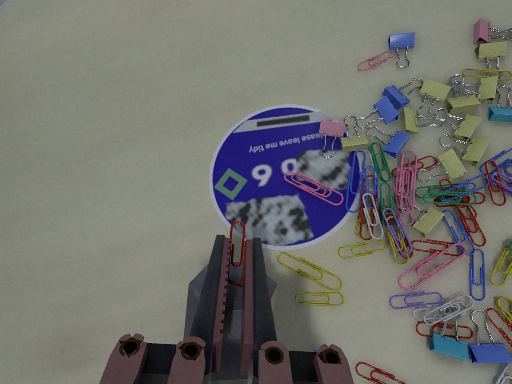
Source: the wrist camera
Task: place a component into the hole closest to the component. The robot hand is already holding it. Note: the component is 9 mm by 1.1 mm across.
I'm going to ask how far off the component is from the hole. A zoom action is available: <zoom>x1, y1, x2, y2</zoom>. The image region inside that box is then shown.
<zoom>160, 190, 280, 310</zoom>
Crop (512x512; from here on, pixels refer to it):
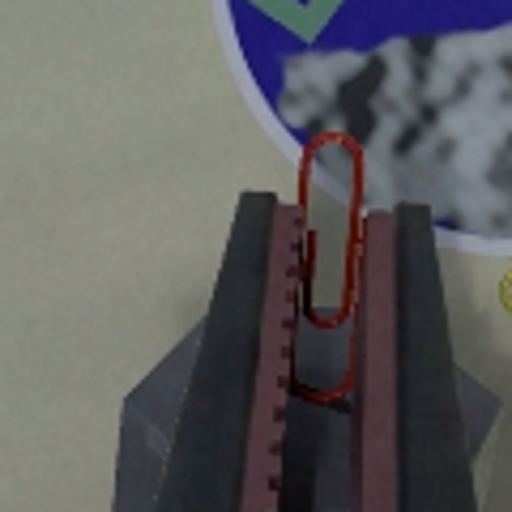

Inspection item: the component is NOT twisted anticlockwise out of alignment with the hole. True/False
False

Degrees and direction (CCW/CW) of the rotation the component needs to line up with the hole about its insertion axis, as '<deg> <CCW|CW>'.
22.4 CW

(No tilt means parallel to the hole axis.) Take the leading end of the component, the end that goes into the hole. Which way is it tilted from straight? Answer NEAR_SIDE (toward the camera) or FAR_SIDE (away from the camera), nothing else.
NEAR_SIDE

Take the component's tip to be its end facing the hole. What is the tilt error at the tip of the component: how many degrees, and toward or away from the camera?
9.4° toward the camera

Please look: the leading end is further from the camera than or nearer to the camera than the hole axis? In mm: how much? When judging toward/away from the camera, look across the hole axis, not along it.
Nearer, 6 mm
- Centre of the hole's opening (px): (320, 397)
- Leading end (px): (318, 402)
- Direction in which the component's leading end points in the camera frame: [-0.09, 0.98, 0.17]
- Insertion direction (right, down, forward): [-0.15, 0.93, 0.33]
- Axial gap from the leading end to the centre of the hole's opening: 4 mm
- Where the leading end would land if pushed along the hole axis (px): (314, 426)
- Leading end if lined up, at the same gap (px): (323, 374)
